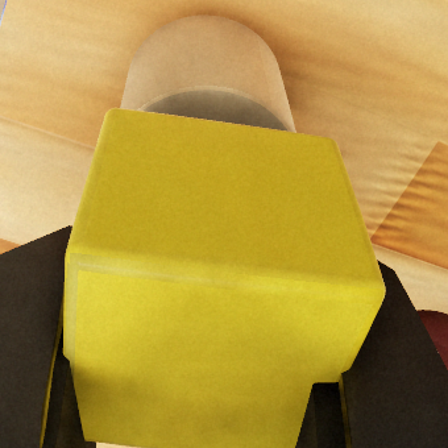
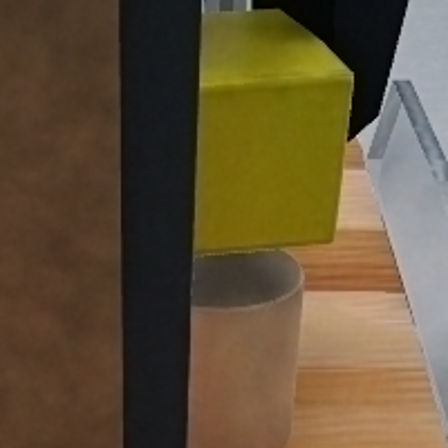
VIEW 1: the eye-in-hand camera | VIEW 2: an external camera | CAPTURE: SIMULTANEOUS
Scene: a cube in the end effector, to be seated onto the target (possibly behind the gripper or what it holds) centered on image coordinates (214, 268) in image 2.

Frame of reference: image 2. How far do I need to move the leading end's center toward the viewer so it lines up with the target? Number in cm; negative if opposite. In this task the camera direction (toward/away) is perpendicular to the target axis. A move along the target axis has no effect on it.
0.00
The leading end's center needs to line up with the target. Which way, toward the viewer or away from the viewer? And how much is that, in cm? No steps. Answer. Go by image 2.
0.00 cm
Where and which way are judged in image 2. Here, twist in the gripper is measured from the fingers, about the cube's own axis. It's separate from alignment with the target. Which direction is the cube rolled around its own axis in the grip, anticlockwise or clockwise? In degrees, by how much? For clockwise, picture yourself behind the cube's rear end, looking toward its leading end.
8° clockwise
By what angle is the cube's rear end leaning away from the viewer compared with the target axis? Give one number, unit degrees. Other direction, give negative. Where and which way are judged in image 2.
-1
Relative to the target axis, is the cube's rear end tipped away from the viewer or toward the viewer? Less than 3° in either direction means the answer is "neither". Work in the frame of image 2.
neither
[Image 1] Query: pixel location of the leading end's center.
[206, 214]
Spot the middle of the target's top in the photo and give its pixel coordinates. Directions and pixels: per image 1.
[205, 174]
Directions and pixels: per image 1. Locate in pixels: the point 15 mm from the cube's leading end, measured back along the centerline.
[205, 290]
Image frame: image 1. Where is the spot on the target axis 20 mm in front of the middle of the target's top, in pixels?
[206, 266]
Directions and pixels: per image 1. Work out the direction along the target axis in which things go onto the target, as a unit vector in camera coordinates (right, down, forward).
[0.05, -0.58, 0.81]
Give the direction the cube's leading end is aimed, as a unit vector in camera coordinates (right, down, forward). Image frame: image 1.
[0.06, -0.56, 0.83]
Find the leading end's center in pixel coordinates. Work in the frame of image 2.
[217, 214]
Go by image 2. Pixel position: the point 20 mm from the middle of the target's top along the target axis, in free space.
[221, 153]
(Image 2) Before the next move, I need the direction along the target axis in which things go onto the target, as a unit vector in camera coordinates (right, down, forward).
[0.04, 0.86, 0.51]
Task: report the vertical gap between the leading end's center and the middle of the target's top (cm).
0.96
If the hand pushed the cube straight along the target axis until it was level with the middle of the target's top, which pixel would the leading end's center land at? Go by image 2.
[214, 268]
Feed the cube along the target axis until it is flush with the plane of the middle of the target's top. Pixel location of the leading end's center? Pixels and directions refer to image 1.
[205, 174]
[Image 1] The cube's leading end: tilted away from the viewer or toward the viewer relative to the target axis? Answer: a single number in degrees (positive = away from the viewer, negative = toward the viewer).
1
